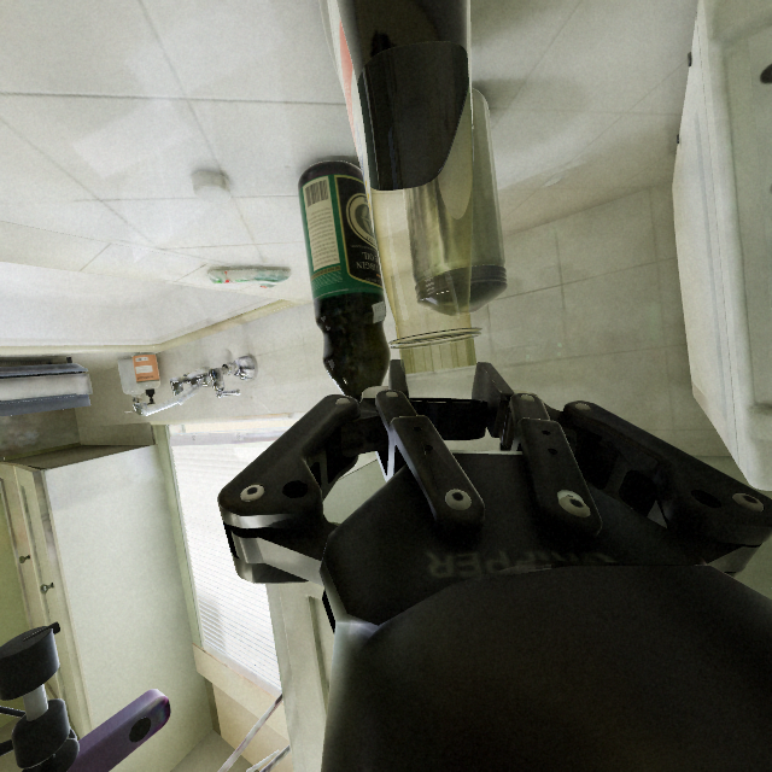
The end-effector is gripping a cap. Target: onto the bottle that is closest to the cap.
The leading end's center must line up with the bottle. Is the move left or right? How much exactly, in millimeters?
0 mm
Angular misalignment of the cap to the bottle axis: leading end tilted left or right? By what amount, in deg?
9.3° right
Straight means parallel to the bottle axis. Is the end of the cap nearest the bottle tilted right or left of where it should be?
right
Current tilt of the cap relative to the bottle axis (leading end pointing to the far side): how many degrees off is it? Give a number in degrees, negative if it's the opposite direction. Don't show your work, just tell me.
3.0
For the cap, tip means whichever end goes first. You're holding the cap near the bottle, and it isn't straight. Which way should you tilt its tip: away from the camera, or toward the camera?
toward
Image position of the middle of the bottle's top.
(438, 369)
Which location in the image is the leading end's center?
(443, 399)
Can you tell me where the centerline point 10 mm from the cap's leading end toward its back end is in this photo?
(442, 420)
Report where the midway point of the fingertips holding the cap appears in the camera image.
(437, 376)
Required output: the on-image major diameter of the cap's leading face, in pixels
88
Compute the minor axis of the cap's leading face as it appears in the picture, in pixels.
5
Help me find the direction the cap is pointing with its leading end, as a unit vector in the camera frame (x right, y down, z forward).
[0.03, -1.00, -0.02]
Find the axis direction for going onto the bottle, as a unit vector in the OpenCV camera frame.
[-0.14, -0.99, -0.04]
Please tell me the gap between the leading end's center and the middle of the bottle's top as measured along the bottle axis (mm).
14
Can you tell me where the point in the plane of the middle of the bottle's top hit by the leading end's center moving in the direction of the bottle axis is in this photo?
(439, 369)
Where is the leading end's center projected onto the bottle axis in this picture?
(442, 399)
